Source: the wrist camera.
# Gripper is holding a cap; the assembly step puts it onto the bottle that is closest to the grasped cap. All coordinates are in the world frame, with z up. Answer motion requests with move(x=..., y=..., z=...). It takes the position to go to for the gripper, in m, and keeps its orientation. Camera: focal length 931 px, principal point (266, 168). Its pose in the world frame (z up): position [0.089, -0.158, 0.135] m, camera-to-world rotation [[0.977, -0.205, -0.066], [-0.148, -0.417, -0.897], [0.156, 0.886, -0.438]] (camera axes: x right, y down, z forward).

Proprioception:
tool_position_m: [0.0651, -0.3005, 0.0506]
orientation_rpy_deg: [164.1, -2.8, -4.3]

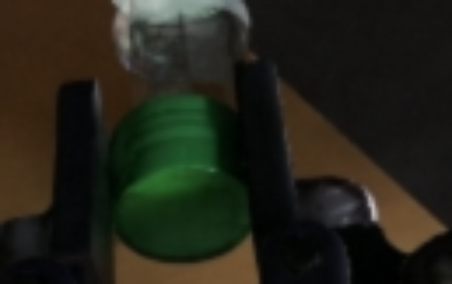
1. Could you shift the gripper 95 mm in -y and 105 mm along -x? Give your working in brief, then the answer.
Now at [0.0651, -0.3005, 0.0506]
Move by [-0.1050, -0.0950, 0.0000]
x: 0.0651 - 0.1050 = -0.0399
y: -0.3005 - 0.0950 = -0.3955
z: 0.0506 + 0.0000 = 0.0506
Final answer: move(x=-0.0399, y=-0.3955, z=0.0506)
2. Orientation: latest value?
[164.1, -2.8, -4.3]
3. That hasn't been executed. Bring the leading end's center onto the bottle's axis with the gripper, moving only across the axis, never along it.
move(x=0.0681, y=-0.3009, z=0.0506)
